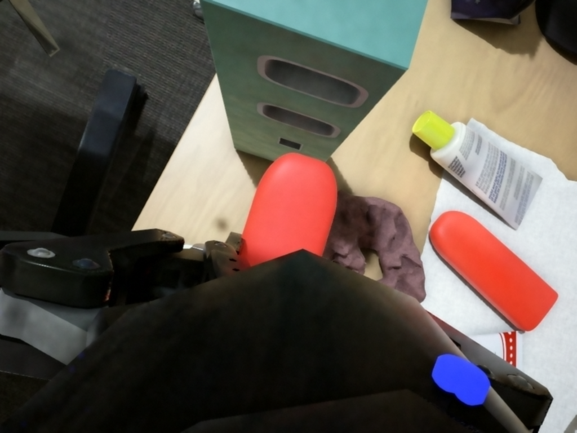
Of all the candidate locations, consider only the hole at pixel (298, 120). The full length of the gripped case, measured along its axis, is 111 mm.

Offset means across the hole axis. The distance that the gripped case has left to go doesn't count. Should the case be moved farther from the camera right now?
Yes
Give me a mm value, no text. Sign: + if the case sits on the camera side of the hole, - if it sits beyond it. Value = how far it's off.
14
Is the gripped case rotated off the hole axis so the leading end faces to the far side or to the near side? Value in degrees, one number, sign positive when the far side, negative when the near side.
-13.3
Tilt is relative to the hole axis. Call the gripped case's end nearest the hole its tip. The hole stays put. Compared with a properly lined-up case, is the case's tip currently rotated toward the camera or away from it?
The tip is rotated 13.3° toward the camera.
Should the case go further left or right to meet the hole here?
left
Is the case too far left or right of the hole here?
right
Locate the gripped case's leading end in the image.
[309, 157]
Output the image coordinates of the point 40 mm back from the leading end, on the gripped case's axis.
[284, 236]
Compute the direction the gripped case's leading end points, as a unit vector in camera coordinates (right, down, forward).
[0.29, -0.95, -0.14]
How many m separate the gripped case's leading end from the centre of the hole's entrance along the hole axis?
0.020 m
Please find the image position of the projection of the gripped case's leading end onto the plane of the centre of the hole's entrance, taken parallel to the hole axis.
[321, 117]
